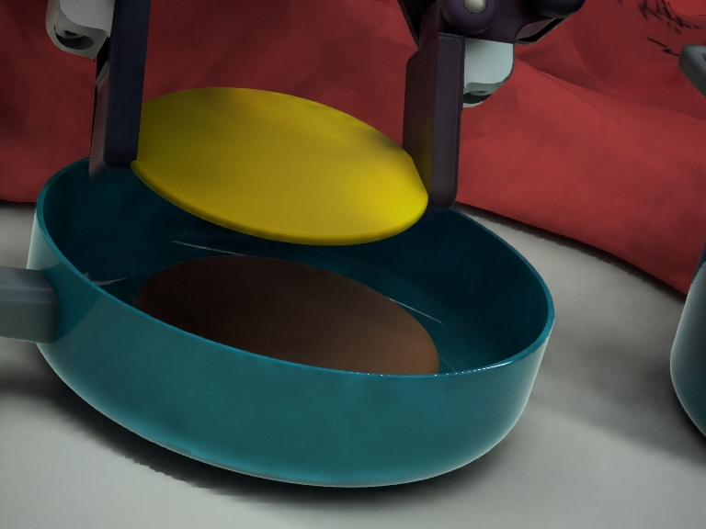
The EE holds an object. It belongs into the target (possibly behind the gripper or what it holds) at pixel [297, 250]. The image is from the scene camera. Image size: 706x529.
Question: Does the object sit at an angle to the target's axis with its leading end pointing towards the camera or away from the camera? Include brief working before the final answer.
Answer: Leading end at (274, 166)
10 mm back along its center line: (285, 124)
If it were straight, that would be at (285, 122)
The difference has a component of 1.3 px towards the camera
At about 1.61 px/mm, that's 1.3 / 1.61 = 0.8 mm
Its rear end leans asin(0.8 / 10) = 5° that way, so its leading end points away from the camera
=> away
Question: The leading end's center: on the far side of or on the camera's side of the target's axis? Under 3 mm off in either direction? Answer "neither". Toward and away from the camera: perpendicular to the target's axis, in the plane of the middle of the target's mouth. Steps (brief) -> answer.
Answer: Leading end at (274, 166), target at (297, 250)
Gap along the axis ≈ 17.2 mm
Pushed straight in, it lands at (257, 240)
Its miss has a component of 1.1 px away from the camera
Scale that way ≈ 1.83 px/mm
Offset = 1.1 / 1.83 = 0.6 mm
=> neither
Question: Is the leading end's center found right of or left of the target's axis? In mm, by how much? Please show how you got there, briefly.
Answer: Leading end at (274, 166), target at (297, 250)
Gap along the axis ≈ 17.2 mm
Pushed straight in, it lands at (257, 240)
Its miss has a component of 41.3 px left
Scale that way ≈ 4.69 px/mm
Offset = 41.3 / 4.69 = 8.8 mm
=> left, 8.8 mm
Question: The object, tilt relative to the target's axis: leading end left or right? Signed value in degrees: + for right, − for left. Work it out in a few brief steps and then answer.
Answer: Leading end at (274, 166)
10 mm back along its center line: (285, 124)
If it were straight, that would be at (285, 122)
The difference has a component of 0.5 px right
At about 4.82 px/mm, that's 0.5 / 4.82 = 0.1 mm
Its rear end leans asin(0.1 / 10) = 1° that way, so its leading end points left
=> -1
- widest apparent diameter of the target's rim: 515 px
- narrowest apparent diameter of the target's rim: 204 px
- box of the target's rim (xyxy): [43, 146, 547, 378]
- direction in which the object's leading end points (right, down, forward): [-0.23, 0.85, 0.47]
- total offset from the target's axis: 8.8 mm
